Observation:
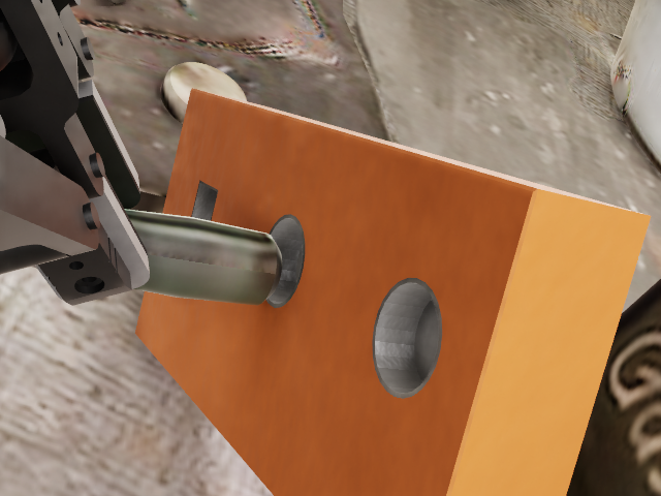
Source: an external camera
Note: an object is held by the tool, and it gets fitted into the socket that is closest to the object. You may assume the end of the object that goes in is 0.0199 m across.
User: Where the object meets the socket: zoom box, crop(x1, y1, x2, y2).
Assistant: crop(110, 160, 360, 410)
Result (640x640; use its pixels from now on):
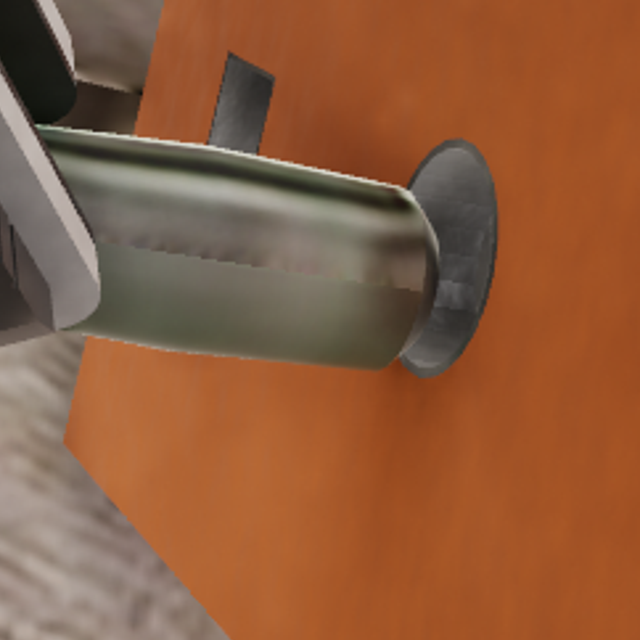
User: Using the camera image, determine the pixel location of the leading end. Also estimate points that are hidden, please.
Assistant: (410, 282)
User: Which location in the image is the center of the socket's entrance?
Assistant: (439, 257)
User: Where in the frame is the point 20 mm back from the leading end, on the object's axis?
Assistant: (232, 255)
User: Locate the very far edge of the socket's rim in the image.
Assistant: (391, 250)
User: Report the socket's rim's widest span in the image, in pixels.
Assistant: 223
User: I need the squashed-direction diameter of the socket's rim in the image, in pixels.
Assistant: 100
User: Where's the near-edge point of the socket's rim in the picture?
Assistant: (490, 265)
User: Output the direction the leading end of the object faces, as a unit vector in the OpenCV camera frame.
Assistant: [0.87, 0.15, 0.47]
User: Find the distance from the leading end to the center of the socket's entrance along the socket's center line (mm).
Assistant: 2.7
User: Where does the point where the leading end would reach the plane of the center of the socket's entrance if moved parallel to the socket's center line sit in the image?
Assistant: (432, 286)
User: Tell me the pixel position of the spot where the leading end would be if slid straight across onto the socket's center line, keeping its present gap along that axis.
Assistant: (416, 253)
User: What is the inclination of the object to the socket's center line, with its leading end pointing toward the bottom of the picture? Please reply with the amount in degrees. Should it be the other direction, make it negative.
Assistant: 0
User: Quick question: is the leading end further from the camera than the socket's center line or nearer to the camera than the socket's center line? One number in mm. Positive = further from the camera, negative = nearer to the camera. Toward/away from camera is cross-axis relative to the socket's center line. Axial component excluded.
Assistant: 0.5
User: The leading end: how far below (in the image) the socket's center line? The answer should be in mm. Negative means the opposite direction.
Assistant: 3.1
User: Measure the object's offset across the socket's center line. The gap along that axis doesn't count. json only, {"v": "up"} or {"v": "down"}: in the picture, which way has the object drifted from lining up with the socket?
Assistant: {"v": "down"}
